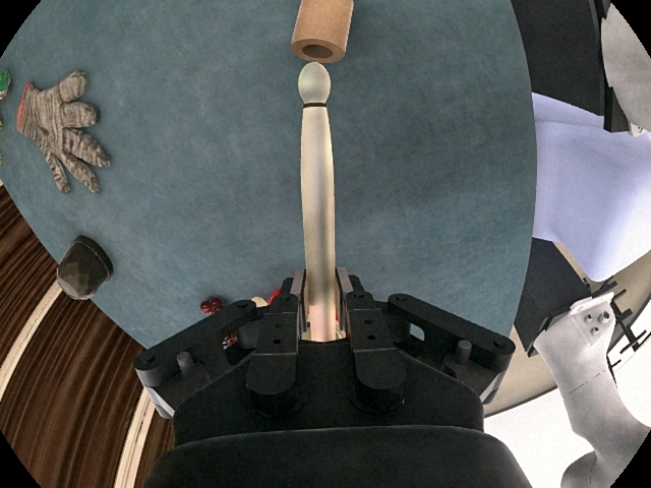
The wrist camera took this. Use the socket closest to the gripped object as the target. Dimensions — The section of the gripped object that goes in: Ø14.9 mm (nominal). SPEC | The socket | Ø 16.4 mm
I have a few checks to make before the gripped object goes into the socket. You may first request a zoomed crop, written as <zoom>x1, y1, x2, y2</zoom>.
<zoom>230, 0, 420, 190</zoom>
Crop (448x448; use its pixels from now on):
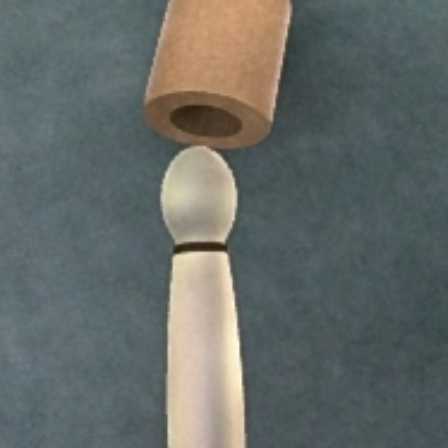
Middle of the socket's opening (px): (205, 121)
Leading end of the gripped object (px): (197, 147)
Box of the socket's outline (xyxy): [169, 104, 242, 137]
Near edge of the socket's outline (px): (209, 105)
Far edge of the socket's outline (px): (202, 136)
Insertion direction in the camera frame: [0.15, -0.96, -0.24]
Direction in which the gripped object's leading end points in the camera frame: [-0.03, -0.91, -0.41]
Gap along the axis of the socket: 12.2 mm
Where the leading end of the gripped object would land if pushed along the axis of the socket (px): (207, 99)
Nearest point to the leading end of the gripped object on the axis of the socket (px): (197, 167)
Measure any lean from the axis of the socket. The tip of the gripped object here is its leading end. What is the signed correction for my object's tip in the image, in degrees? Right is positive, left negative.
11°
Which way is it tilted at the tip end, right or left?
left
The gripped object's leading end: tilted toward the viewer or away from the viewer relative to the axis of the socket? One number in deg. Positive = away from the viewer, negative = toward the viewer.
-9
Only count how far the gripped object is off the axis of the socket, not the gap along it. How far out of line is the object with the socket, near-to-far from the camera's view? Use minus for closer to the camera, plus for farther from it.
-10.9 mm
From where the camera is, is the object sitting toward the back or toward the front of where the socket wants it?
front
